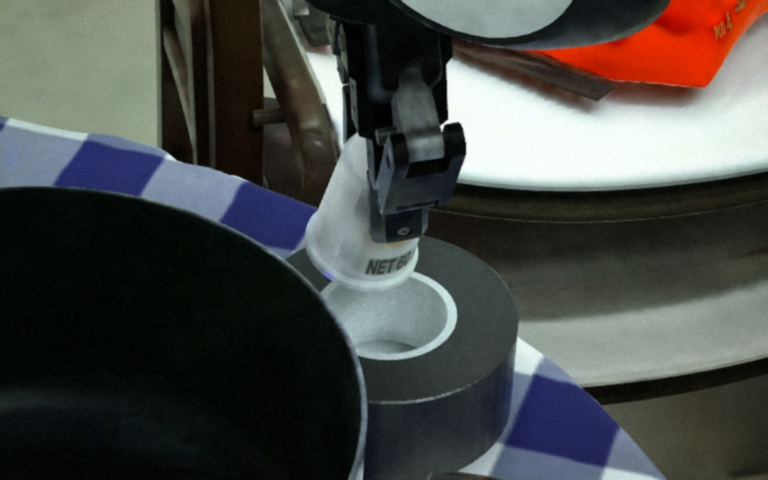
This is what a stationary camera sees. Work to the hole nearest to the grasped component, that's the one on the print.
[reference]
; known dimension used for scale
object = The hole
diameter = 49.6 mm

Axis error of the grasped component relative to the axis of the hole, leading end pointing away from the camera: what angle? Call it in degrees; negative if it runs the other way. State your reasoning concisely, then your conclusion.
Leading end at (360, 248)
10 mm back along its center line: (366, 231)
If it were straight, that would be at (361, 228)
The difference has a component of 2.6 px closer to the camera
At about 1.59 px/mm, that's 2.6 / 1.59 = 1.6 mm
Its top leans asin(1.6 / 10) = 9° that way, so its leading end points farther from the camera
=> +9
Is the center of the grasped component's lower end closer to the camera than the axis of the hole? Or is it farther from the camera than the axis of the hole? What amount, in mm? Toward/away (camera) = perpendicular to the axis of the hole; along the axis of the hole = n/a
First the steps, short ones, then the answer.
Leading end at (360, 248), hole at (385, 312)
Gap along the axis ≈ 28.2 mm
Pushed straight in, it lands at (358, 303)
Its miss has a component of 8.2 px farther from the camera
Scale that way ≈ 1.62 px/mm
Offset = 8.2 / 1.62 = 5.1 mm
=> 5.1 mm farther
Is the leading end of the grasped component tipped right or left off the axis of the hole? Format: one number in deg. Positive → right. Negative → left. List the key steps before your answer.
Leading end at (360, 248)
10 mm back along its center line: (366, 231)
If it were straight, that would be at (361, 228)
The difference has a component of 5.3 px right
At about 2.57 px/mm, that's 5.3 / 2.57 = 2.1 mm
Its top leans asin(2.1 / 10) = 12° that way, so its leading end points left
=> -12
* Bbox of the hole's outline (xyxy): [323, 272, 447, 353]
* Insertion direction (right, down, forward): [-0.03, 0.78, 0.62]
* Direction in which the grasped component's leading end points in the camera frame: [-0.23, 0.65, 0.73]
